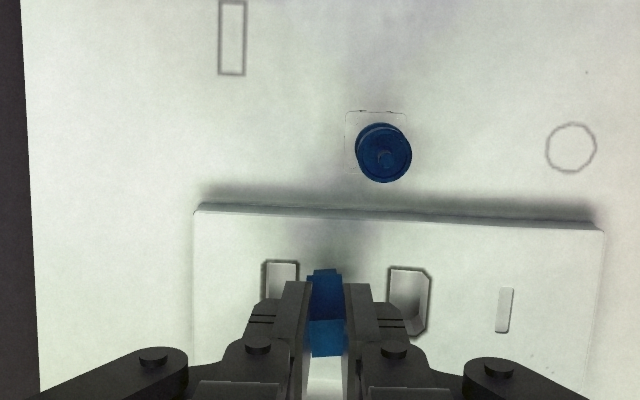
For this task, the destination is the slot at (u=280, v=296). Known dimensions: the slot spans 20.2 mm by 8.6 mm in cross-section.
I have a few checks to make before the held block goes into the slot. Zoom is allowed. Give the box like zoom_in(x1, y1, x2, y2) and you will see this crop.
zoom_in(210, 180, 430, 400)
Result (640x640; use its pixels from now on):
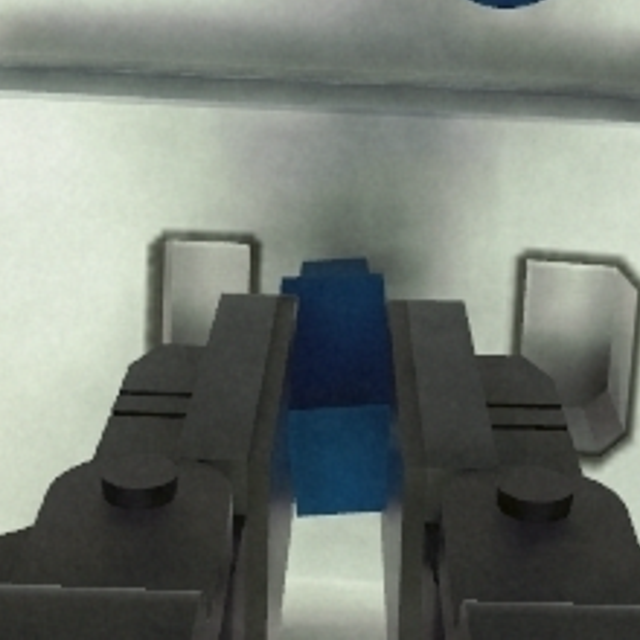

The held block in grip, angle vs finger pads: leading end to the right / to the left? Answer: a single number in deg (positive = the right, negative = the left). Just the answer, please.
-1

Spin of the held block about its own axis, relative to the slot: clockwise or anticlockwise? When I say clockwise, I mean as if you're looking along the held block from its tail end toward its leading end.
Anticlockwise

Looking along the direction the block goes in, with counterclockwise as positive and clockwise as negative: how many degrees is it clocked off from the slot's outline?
9°

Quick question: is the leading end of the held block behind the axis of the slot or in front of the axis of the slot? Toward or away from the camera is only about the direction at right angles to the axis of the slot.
In front

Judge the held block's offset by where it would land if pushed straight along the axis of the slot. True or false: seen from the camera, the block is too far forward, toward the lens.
True

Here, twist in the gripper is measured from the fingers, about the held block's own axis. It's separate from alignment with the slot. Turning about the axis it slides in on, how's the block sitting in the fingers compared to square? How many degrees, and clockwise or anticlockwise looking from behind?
8 degrees anticlockwise

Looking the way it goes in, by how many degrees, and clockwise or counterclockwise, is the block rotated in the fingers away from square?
It's rotated 8° counterclockwise away from square.
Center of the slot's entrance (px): x=203, y=339
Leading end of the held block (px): x=344, y=344
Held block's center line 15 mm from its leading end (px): x=344, y=406
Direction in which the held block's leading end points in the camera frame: [0.01, -0.21, 0.98]

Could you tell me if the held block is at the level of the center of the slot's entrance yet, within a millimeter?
No
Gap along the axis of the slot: 3.1 mm
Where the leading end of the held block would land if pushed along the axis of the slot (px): x=344, y=333
